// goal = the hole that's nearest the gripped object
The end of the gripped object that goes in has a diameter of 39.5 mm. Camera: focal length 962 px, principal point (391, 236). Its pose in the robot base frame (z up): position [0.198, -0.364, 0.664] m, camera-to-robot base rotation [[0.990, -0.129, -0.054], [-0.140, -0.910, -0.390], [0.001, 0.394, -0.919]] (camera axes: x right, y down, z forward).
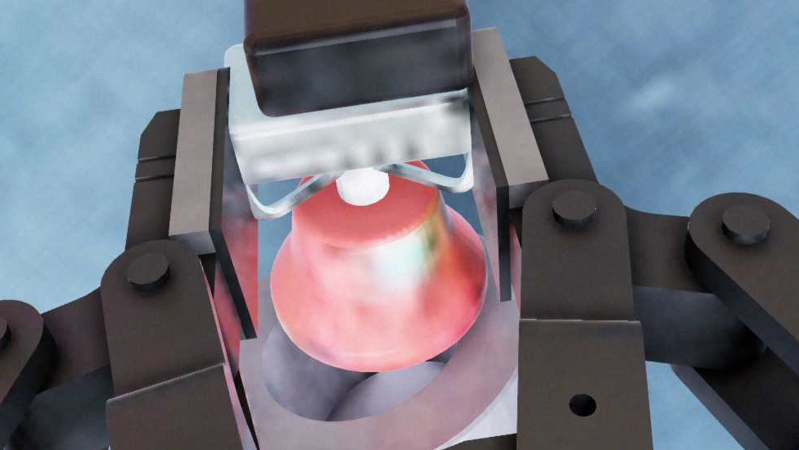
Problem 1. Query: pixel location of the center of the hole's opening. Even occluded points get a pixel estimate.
(360, 336)

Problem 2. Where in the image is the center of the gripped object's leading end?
(381, 290)

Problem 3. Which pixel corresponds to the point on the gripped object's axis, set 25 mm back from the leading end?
(364, 193)

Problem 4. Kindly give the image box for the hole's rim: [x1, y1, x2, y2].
[261, 263, 462, 421]

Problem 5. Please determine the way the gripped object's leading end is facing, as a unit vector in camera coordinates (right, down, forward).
[0.10, 0.69, 0.72]

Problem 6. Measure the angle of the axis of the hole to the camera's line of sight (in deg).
47.7

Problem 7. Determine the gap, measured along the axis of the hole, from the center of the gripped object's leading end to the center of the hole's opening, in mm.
9

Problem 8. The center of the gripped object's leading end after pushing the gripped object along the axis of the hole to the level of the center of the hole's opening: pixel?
(395, 324)

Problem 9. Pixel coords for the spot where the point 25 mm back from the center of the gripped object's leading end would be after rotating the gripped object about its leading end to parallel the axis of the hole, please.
(337, 186)

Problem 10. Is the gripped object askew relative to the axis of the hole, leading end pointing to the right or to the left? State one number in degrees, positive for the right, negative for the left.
-8.4

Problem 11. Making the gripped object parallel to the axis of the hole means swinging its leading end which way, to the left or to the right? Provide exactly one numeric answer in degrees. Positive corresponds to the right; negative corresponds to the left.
8.4

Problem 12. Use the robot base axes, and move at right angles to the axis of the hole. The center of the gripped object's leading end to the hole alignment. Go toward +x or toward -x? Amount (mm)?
7 mm -x

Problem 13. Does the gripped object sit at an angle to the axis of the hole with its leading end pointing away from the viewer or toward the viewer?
Away

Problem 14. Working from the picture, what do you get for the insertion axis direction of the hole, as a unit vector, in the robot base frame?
[0.16, -0.95, -0.27]

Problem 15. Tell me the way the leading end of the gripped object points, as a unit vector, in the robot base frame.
[-0.03, -0.92, -0.39]
